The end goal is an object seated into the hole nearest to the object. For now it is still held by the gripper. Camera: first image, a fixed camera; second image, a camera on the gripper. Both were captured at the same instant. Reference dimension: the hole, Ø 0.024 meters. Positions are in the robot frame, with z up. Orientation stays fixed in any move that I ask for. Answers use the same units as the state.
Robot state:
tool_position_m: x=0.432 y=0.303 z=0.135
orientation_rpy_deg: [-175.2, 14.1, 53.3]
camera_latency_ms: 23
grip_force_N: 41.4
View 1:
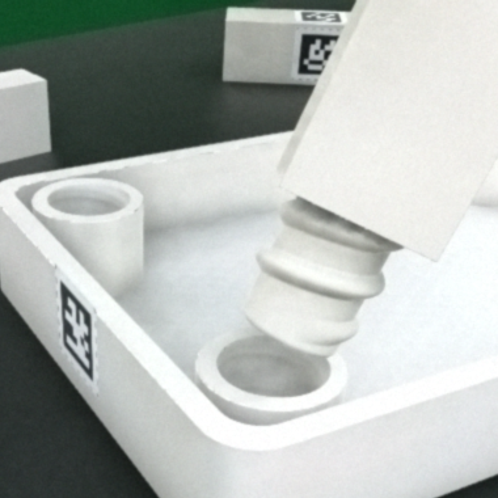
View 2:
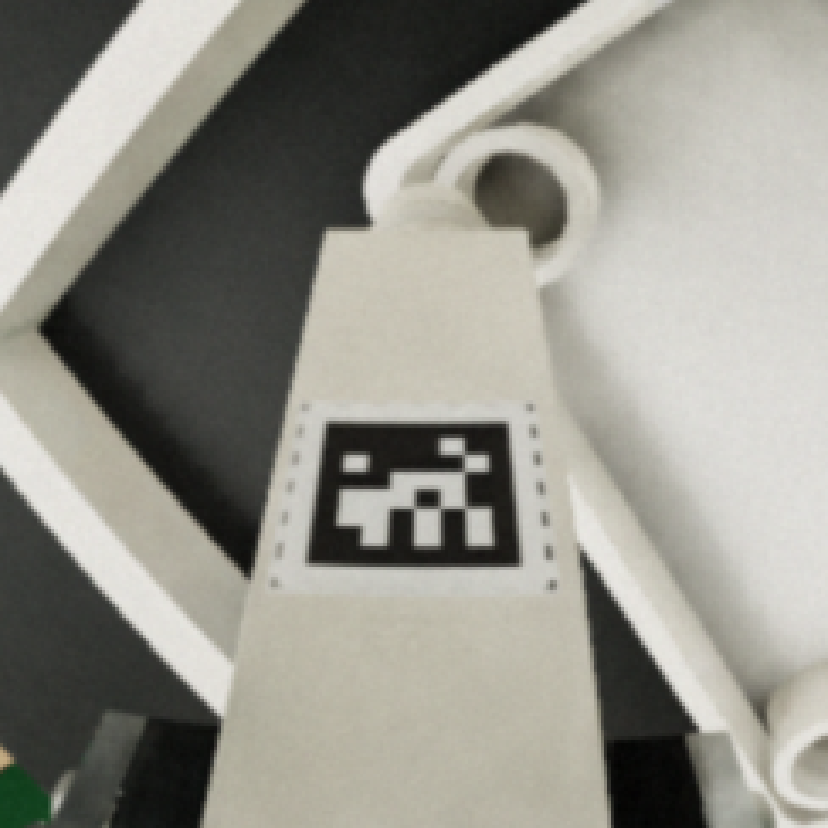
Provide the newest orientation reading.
[-175.2, 14.1, 53.3]
